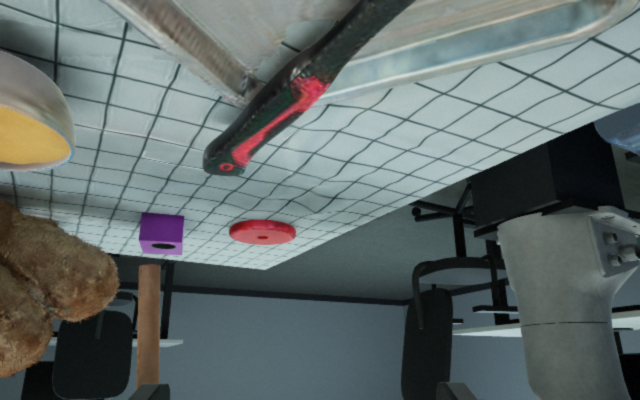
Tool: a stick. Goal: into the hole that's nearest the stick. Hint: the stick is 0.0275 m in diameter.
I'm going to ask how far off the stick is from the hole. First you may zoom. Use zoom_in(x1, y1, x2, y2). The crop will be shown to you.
zoom_in(80, 230, 190, 340)
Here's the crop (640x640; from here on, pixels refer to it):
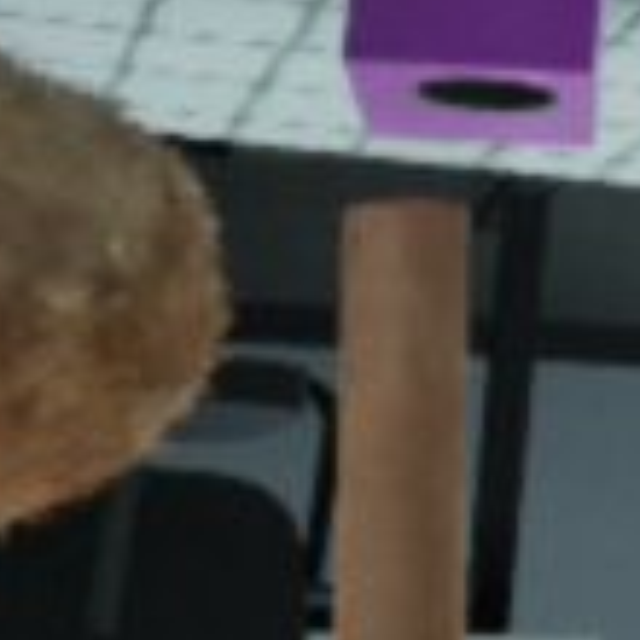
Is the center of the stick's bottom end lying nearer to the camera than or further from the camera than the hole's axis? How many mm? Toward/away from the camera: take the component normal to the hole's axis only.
Unclear from this view: somewhere between 5 mm further and 30 mm further. A closer look or another angle would help.
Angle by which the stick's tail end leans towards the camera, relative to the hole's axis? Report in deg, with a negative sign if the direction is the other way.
-3
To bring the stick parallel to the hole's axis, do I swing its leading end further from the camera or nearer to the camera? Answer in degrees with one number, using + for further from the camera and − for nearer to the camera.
+3
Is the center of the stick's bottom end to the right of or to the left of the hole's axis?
left
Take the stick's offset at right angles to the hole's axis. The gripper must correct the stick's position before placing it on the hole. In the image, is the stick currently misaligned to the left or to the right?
To the left
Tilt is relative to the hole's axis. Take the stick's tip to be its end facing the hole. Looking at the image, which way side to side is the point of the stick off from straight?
Left
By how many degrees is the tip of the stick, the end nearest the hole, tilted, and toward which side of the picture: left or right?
5° to the left
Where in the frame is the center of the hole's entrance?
(487, 94)
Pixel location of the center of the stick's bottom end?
(406, 207)
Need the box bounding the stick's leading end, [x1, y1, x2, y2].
[343, 198, 467, 215]
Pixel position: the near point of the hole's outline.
(489, 78)
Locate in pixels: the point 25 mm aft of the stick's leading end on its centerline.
(404, 315)
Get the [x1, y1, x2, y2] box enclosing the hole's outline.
[416, 78, 556, 110]
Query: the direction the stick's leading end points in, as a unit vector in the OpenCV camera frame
[-0.07, -0.97, 0.25]
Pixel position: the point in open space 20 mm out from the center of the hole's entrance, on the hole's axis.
(478, 178)
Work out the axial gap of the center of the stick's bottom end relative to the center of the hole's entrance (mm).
25 mm
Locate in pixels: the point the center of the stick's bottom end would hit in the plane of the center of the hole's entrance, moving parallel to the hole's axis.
(417, 101)
